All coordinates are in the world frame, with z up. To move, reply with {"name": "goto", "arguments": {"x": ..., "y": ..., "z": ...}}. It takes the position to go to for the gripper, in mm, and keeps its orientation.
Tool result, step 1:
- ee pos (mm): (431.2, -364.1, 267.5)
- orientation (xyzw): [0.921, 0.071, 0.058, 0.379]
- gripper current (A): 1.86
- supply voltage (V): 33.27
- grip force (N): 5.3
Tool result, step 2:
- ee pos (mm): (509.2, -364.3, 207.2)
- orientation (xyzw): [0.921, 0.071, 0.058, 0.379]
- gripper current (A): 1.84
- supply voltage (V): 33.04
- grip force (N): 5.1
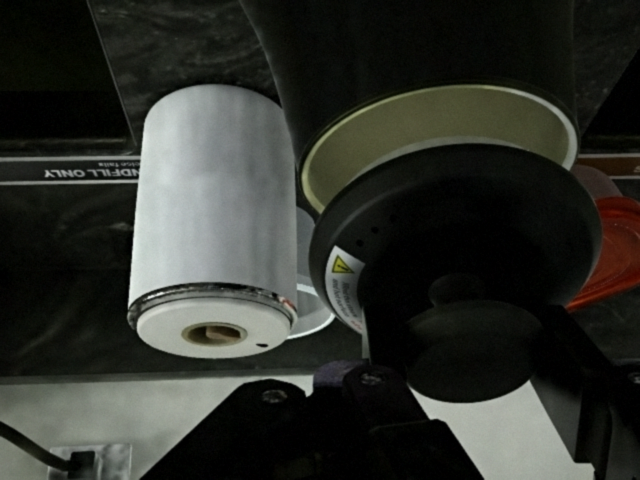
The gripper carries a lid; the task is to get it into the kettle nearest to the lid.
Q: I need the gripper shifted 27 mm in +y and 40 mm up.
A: {"name": "goto", "arguments": {"x": 509.2, "y": -337.3, "z": 247.2}}

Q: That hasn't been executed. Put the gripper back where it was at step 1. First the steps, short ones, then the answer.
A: Now at (509.2, -364.3, 207.2)
Move by (-78.0, 0.2, 60.3)
x: 509.2 - 78.0 = 431.2
y: -364.3 + 0.2 = -364.1
z: 207.2 + 60.3 = 267.5
Answer: {"name": "goto", "arguments": {"x": 431.2, "y": -364.1, "z": 267.5}}

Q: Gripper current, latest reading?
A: 1.84 A

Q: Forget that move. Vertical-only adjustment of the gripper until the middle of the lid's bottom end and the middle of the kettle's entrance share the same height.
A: {"name": "goto", "arguments": {"x": 509.2, "y": -364.3, "z": 191.5}}
